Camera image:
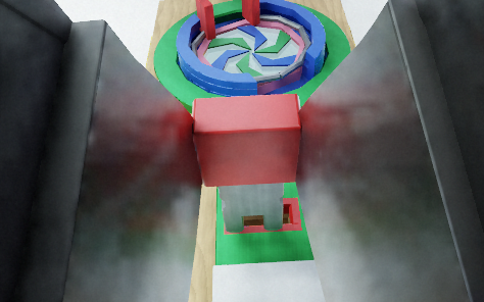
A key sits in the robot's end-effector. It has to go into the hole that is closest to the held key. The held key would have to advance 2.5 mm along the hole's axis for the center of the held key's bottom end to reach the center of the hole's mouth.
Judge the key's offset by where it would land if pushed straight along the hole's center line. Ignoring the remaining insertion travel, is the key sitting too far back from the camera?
No.
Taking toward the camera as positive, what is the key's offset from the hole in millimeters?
6 mm
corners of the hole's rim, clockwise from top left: (233, 208), (289, 205), (291, 222), (233, 226)
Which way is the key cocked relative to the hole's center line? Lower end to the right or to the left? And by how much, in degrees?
0 degrees
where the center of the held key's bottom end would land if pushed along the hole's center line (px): (254, 232)
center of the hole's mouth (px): (262, 215)
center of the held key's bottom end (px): (254, 228)
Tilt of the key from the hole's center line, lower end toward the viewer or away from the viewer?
away
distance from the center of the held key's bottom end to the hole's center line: 0.007 m
